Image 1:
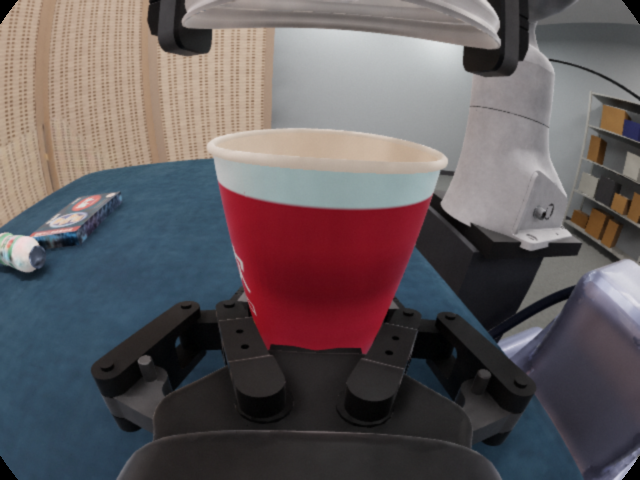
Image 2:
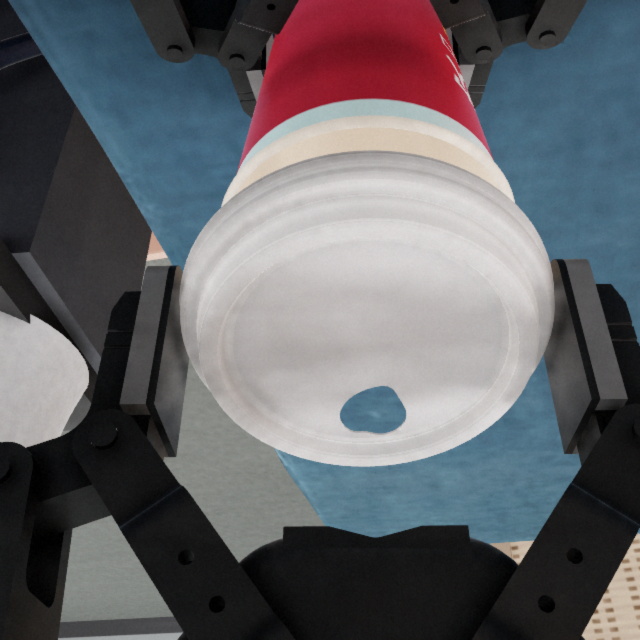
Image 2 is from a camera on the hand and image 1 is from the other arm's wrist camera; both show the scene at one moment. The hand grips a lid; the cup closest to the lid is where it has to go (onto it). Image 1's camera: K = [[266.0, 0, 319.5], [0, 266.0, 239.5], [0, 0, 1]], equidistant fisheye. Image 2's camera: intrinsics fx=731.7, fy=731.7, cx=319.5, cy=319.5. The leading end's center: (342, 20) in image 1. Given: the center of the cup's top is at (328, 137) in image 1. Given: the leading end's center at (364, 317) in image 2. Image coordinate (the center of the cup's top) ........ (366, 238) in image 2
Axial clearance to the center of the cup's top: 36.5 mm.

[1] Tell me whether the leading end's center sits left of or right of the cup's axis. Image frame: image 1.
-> Right
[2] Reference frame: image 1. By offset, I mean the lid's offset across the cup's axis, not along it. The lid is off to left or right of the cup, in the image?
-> Right
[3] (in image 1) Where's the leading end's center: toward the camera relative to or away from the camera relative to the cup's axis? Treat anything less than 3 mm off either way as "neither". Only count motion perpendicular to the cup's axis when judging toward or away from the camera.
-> Toward
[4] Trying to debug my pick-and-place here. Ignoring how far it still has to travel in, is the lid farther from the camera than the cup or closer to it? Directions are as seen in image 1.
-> Closer
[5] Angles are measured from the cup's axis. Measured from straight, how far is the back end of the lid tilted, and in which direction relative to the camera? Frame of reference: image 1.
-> 13.4°, toward the camera
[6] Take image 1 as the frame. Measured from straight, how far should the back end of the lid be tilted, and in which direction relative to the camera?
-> 13.4°, away from the camera
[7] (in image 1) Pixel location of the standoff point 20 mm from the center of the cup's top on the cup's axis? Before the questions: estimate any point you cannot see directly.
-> (331, 79)
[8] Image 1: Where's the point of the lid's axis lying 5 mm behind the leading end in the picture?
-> (343, 4)
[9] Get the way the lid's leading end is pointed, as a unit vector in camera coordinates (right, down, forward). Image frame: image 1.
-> [-0.04, 0.75, 0.66]
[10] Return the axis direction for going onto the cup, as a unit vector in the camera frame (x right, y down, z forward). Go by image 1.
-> [-0.05, 0.88, 0.47]
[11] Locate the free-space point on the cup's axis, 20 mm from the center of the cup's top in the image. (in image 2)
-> (369, 297)
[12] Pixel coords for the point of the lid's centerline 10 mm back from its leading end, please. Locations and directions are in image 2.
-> (366, 347)
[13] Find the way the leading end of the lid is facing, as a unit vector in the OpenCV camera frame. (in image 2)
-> [0.01, -0.65, 0.76]
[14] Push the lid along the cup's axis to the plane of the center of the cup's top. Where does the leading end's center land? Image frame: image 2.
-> (360, 201)
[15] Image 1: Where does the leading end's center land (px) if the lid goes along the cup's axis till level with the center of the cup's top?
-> (334, 143)
